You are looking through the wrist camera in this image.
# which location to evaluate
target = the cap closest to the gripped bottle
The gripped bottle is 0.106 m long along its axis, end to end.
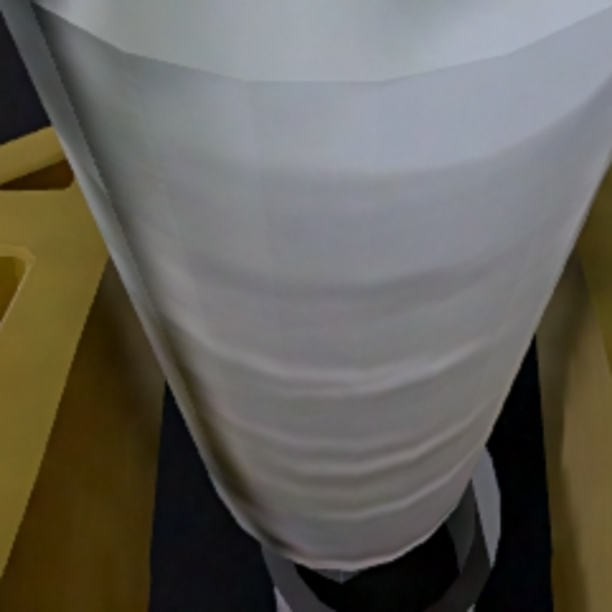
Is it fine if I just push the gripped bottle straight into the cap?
Not yet. Swing the gripped bottle's tail end 3.6 deg to the far side, pivoting on its leading end. Shift the gripped bottle 4 mm right and 2 mm to the near side. Then push it straight in.
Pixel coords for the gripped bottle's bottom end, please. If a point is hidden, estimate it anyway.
[338, 472]
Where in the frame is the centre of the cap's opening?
[378, 505]
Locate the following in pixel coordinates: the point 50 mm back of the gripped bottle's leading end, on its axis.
[344, 278]
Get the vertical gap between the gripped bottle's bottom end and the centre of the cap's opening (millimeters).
3 mm
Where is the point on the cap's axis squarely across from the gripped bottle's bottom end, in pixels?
[379, 494]
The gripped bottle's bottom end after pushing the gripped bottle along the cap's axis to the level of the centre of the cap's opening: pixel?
[338, 483]
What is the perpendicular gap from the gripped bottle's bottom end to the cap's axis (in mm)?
4 mm
